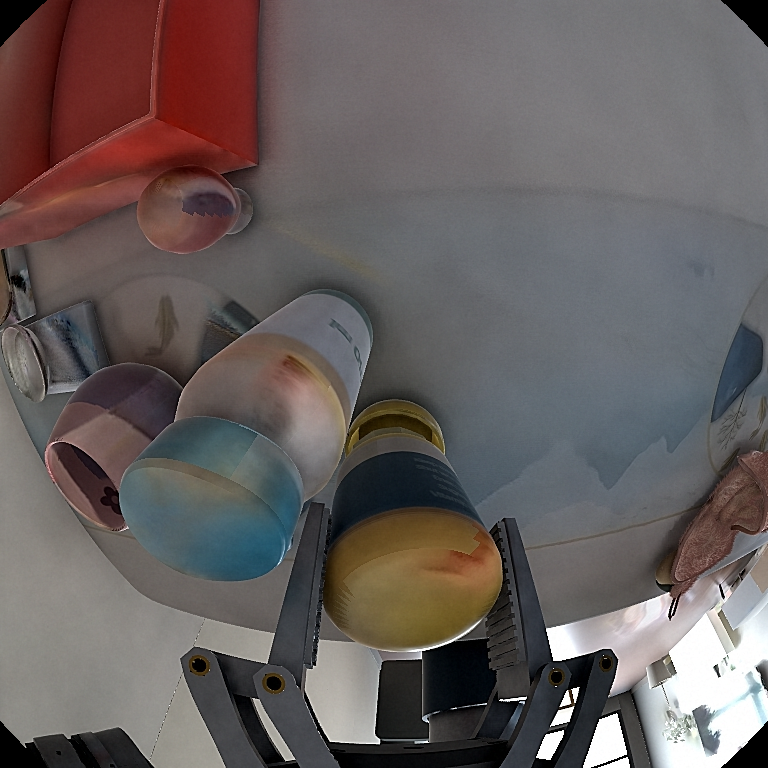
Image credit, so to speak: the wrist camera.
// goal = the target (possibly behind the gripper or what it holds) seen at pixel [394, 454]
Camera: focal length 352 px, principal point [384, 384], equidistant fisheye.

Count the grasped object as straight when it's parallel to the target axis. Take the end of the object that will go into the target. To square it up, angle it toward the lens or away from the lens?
Toward the lens

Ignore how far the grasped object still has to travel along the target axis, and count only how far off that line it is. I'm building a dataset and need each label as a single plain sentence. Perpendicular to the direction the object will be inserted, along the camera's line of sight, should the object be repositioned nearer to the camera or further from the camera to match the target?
It should be repositioned nearer to the camera.

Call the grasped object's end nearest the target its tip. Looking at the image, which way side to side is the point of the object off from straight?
Left

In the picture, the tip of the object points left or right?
left

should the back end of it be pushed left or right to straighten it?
left
